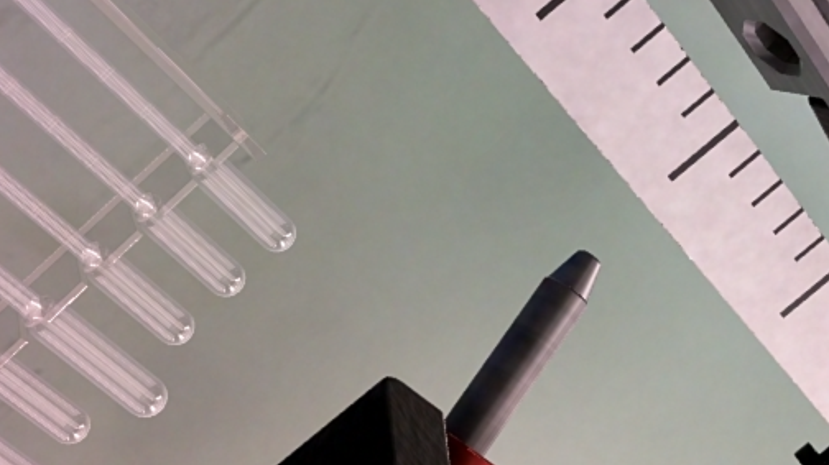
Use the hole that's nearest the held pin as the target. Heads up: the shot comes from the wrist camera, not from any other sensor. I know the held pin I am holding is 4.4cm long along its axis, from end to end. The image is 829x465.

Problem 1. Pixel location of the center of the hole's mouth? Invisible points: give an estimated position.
(772, 47)
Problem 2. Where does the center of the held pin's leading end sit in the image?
(590, 256)
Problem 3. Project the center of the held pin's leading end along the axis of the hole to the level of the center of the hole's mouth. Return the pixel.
(751, 78)
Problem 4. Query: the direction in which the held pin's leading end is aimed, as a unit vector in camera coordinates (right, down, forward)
[0.56, -0.80, 0.21]
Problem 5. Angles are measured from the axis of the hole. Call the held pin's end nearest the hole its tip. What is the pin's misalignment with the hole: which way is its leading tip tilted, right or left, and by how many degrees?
Left, 6.9 degrees
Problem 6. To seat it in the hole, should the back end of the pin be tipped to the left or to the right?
left
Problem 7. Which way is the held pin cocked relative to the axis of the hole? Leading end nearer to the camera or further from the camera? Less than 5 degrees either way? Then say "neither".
neither
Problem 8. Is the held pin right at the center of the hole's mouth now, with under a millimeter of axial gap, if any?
No
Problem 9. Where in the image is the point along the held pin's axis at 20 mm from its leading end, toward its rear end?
(470, 428)
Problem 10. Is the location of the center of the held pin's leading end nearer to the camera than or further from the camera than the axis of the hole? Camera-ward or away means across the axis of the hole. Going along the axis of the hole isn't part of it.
Further
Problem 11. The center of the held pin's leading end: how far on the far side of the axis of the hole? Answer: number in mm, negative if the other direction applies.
8.8
